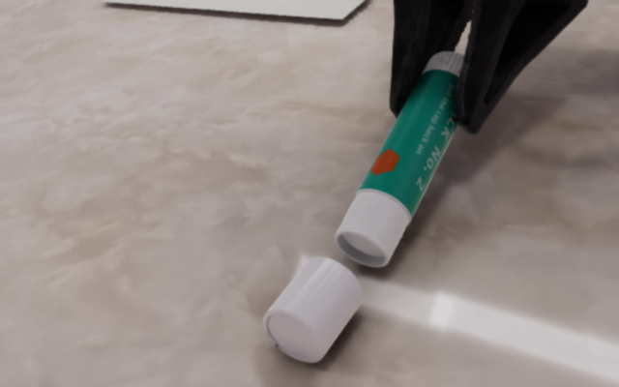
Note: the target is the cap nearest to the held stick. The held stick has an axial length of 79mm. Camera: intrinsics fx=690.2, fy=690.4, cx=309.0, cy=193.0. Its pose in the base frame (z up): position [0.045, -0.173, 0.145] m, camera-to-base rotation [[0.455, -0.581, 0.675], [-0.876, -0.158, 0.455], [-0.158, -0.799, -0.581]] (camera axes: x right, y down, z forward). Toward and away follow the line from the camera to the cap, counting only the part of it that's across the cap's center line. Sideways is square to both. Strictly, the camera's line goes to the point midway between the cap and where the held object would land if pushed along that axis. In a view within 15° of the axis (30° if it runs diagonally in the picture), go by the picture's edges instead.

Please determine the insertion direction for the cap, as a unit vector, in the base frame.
[-1.00, 0.07, 0.00]
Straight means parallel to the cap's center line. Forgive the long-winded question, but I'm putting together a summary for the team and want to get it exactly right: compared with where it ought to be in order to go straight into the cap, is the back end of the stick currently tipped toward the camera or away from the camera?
Toward
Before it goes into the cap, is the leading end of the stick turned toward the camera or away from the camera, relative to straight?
away
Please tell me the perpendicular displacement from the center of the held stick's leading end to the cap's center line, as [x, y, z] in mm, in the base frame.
[0.0, 0.6, 0.2]
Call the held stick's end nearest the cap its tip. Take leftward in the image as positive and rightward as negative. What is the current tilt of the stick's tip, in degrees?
-8.5°
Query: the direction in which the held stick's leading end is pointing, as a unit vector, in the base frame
[-0.96, 0.06, -0.27]
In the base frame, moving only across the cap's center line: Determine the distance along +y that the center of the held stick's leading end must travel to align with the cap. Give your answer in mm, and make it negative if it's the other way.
+0.6
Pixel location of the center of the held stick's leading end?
[360, 250]
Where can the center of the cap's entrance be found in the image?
[333, 283]
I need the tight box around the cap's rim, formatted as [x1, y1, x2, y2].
[305, 258, 361, 308]
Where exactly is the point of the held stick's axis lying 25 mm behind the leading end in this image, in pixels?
[393, 186]
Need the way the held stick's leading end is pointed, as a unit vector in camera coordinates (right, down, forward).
[-0.45, 0.76, -0.47]
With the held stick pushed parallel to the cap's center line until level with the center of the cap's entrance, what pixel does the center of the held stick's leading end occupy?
[335, 284]
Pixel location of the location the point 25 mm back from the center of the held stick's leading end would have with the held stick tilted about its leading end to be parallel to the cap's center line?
[397, 202]
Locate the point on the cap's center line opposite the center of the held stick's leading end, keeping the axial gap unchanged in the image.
[358, 249]
